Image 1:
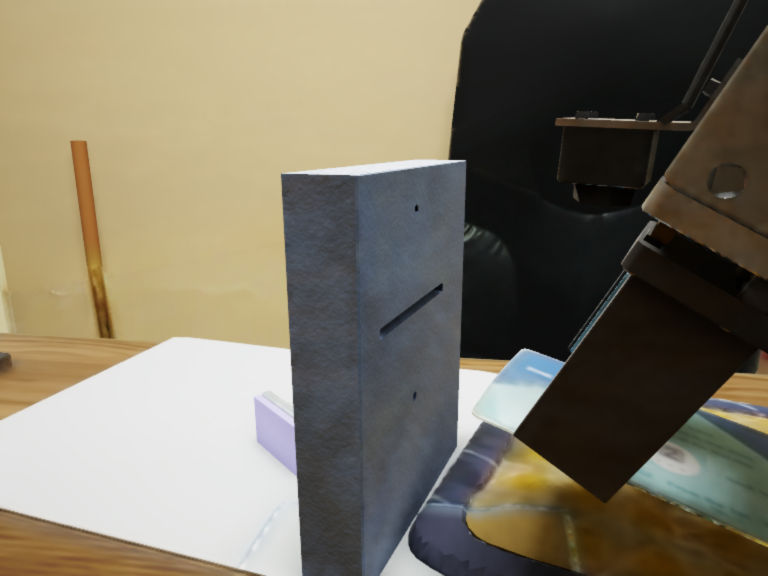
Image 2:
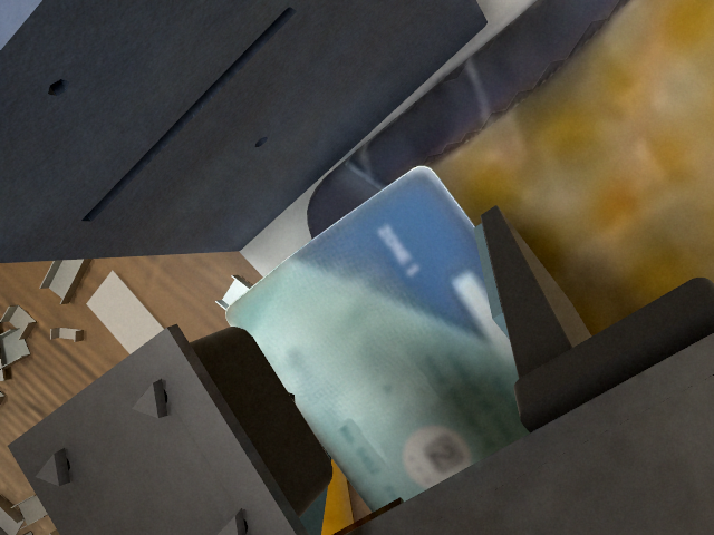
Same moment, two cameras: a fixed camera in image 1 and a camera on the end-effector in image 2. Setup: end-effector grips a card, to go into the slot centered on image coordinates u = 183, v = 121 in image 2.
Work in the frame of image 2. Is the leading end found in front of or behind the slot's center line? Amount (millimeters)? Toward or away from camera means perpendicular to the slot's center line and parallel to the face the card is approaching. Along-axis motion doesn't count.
21.0 mm behind

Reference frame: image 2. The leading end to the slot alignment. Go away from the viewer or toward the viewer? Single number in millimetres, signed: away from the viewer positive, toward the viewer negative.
-21.0

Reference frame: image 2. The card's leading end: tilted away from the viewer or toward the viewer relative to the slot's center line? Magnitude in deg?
12 deg toward

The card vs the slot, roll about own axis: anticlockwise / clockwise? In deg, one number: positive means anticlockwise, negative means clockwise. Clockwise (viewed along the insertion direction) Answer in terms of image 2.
1
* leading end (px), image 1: (496, 375)
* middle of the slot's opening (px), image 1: (415, 307)
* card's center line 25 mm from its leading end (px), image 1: (564, 402)
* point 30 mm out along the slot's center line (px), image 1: (494, 316)
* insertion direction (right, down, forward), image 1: [-0.91, -0.10, 0.39]
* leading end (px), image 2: (314, 237)
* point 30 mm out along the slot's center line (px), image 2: (267, 231)
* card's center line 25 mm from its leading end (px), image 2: (378, 323)
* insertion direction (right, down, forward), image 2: [-0.61, -0.78, 0.17]
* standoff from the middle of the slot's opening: 31.8 mm
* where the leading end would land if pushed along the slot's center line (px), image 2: (235, 134)
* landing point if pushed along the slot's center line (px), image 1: (415, 362)
